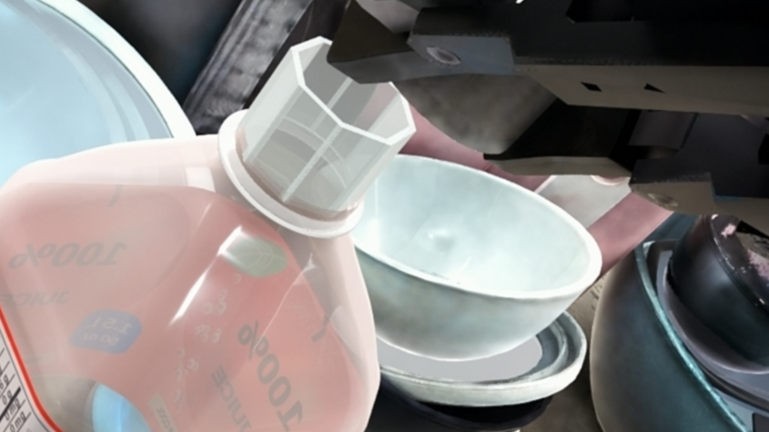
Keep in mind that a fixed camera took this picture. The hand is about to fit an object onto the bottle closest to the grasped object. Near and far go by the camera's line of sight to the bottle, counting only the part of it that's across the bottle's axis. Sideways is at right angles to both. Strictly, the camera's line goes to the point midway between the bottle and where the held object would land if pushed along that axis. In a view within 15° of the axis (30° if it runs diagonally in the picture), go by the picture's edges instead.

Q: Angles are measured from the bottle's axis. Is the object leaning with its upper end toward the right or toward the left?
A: Its upper end is leaning toward the right.

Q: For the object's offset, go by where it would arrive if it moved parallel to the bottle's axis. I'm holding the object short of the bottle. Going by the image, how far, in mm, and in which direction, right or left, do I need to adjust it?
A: 12.2 mm, left

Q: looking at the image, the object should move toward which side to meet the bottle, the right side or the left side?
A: the left side

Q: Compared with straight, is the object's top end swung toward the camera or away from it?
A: The top end is swung away from the camera.

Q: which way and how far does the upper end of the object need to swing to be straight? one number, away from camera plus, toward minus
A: -3°

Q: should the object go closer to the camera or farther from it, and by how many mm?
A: closer to the camera, 8.1 mm

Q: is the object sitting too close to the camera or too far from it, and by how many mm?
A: too far from the camera, 8.1 mm
